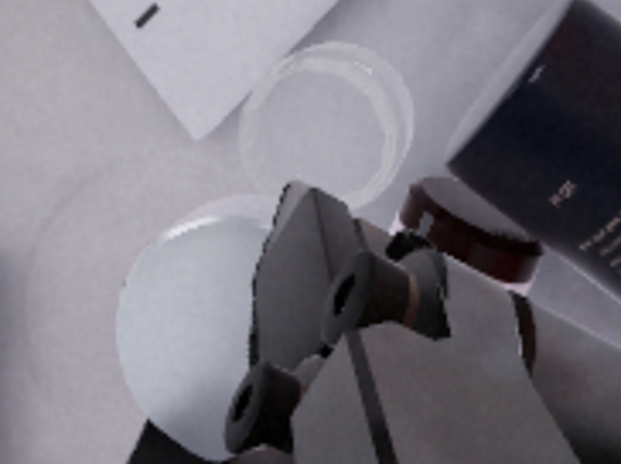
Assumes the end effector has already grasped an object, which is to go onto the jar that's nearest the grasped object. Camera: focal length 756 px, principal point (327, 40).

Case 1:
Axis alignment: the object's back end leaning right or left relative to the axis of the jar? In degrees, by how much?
Right, 2°
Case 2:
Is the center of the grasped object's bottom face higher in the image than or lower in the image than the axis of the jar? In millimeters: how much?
Lower, 18.0 mm
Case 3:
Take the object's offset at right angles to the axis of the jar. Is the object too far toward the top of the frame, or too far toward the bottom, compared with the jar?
Too far toward the bottom
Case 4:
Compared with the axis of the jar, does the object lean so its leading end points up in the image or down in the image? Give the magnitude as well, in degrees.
Down, 3°
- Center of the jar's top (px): (313, 141)
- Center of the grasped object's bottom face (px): (258, 308)
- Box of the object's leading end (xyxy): [148, 193, 373, 424]
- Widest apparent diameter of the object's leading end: 238 px
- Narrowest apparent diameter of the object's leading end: 218 px
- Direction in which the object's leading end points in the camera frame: [0.18, -0.04, 0.98]
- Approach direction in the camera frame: [0.21, -0.09, 0.97]
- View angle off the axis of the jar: 19°
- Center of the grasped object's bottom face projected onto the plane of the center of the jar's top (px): (313, 229)
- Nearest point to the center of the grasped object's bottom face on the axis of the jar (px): (257, 194)
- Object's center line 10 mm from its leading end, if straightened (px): (236, 339)
